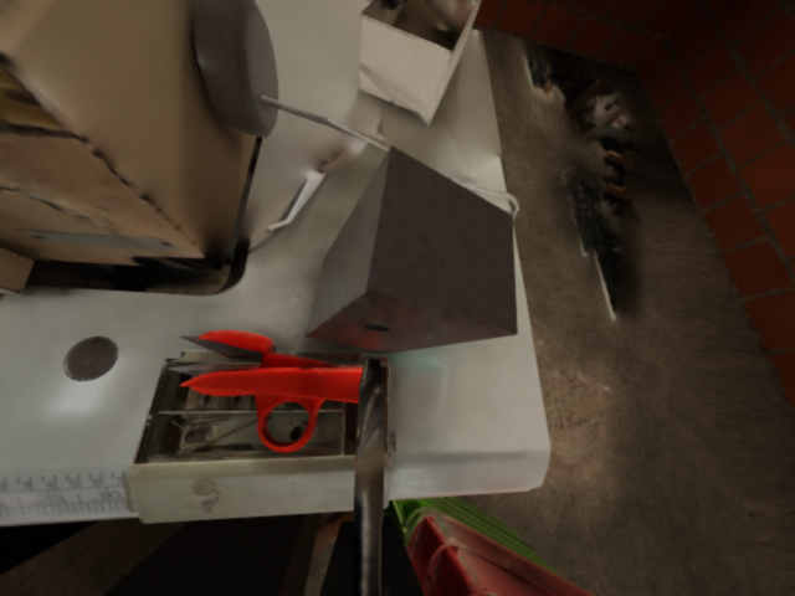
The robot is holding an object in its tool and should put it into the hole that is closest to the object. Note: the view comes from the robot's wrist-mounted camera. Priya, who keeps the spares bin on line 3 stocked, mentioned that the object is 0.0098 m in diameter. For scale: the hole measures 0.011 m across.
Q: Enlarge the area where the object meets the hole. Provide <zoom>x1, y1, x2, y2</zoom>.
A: <zoom>270, 270, 460, 460</zoom>
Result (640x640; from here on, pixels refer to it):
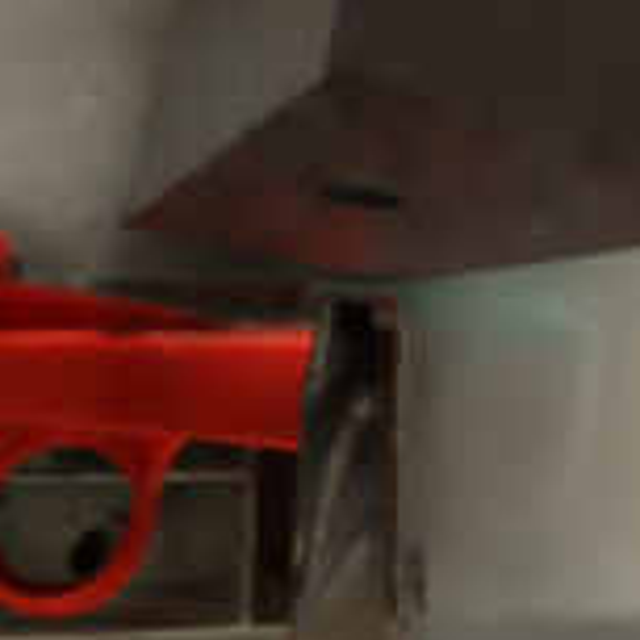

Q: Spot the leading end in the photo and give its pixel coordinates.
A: (347, 303)

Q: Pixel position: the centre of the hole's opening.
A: (361, 197)

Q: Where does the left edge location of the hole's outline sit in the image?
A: (317, 191)

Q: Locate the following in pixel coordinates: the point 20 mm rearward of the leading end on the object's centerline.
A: (342, 489)

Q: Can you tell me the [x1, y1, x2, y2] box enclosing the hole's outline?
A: [317, 186, 404, 208]

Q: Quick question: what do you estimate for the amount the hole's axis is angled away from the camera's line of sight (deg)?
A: 77.3

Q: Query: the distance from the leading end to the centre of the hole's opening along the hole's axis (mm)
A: 13.2

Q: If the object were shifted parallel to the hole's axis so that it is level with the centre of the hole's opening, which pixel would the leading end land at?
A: (363, 195)

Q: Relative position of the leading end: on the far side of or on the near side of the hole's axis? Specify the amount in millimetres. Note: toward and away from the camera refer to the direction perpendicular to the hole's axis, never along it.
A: Hard to tell from this view: probably between 4.0 mm to the near side and 7.0 mm to the far side. A closer look or another angle would help.
